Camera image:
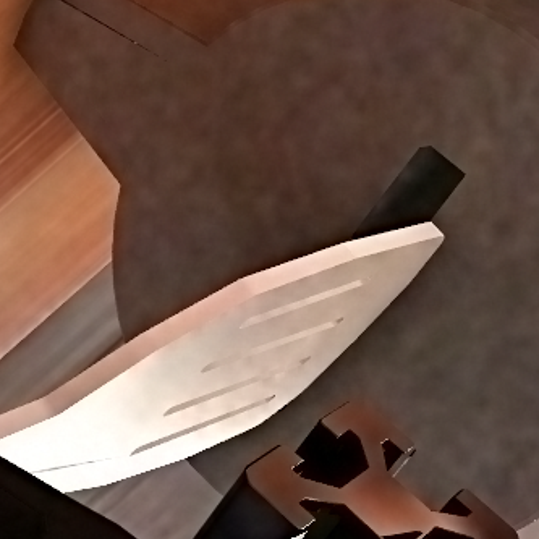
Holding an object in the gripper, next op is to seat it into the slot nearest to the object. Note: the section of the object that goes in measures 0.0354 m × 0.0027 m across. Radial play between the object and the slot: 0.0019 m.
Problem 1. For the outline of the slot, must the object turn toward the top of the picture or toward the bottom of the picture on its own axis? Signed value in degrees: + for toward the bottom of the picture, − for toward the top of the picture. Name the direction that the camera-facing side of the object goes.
-5

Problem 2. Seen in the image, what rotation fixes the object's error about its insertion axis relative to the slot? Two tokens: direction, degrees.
anticlockwise 5

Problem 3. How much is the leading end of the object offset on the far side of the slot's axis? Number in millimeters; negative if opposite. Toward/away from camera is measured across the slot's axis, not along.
-0.3

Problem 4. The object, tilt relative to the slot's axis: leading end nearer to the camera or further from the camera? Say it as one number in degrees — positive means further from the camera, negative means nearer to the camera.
-1

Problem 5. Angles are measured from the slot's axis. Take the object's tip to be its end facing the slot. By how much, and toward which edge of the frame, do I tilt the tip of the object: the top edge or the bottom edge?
2° toward the top edge

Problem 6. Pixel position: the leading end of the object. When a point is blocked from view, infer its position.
(361, 321)

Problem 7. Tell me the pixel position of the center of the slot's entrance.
(347, 284)

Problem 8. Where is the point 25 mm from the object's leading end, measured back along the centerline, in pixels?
(249, 358)

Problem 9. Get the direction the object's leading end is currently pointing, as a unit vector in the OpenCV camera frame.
[0.70, -0.22, 0.68]

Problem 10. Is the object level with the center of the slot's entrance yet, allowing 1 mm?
yes

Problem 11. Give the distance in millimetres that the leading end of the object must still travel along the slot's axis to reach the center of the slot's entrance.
0.5 mm

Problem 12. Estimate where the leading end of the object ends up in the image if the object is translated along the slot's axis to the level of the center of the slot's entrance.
(363, 320)

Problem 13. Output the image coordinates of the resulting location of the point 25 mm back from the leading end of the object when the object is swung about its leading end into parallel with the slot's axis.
(254, 363)

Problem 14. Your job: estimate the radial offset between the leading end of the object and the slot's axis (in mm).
4.8
